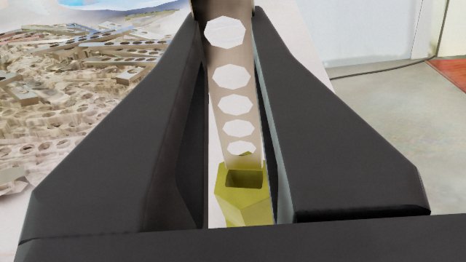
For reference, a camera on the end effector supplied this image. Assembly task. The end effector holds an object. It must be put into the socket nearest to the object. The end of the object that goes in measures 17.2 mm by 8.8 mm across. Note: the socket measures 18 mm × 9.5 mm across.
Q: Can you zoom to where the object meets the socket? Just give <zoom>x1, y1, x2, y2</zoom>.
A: <zoom>150, 40, 310, 200</zoom>
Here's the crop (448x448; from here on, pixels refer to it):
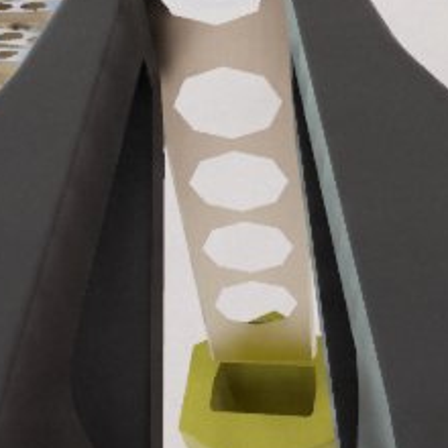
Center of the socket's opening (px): (263, 388)
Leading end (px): (264, 342)
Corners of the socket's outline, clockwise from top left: (216, 361), (318, 366), (313, 417), (208, 411)
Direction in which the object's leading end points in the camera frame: [0.09, 0.57, 0.82]
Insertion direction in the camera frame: [0.16, 0.56, 0.81]

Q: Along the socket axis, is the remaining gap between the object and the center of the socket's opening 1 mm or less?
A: No
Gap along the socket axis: 9.7 mm
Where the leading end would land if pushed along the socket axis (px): (271, 370)

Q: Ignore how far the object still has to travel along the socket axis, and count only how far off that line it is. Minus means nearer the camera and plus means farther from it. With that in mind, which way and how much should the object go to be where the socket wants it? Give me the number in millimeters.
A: -3.0 mm

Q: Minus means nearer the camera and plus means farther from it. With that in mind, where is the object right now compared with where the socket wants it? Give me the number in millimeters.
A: +3.0 mm

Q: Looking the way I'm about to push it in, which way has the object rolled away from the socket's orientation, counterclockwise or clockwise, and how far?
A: Counterclockwise, 6°.

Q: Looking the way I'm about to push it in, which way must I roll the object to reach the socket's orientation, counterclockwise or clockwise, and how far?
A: Clockwise, 6°.

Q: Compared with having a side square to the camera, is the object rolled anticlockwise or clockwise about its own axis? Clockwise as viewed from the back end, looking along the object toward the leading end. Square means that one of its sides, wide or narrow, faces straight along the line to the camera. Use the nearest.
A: Clockwise

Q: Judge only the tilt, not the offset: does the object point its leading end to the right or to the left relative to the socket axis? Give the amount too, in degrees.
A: 4° left
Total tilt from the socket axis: 4°
